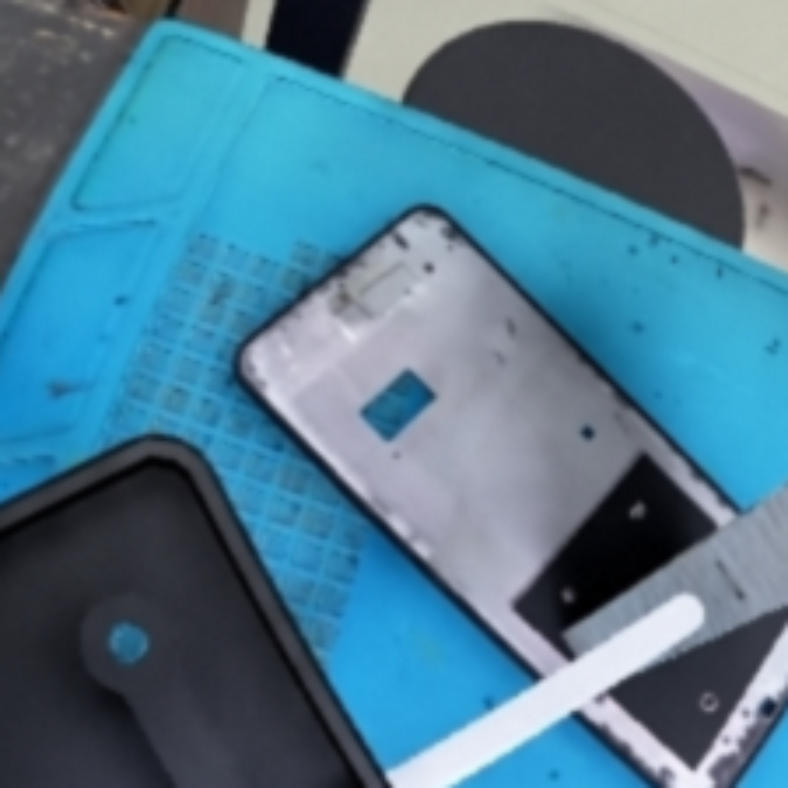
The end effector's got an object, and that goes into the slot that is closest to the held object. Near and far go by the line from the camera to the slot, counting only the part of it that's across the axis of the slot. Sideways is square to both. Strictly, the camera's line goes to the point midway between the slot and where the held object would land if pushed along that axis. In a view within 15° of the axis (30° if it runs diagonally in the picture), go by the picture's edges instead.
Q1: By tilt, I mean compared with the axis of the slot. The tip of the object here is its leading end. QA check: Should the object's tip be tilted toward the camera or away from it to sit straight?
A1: The tip should be tilted 9.6° away from the camera.
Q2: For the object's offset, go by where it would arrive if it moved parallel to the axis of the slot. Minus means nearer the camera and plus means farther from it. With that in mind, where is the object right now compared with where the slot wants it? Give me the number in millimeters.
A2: +3 mm
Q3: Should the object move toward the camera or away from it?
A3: toward
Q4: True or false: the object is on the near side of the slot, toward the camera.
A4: False
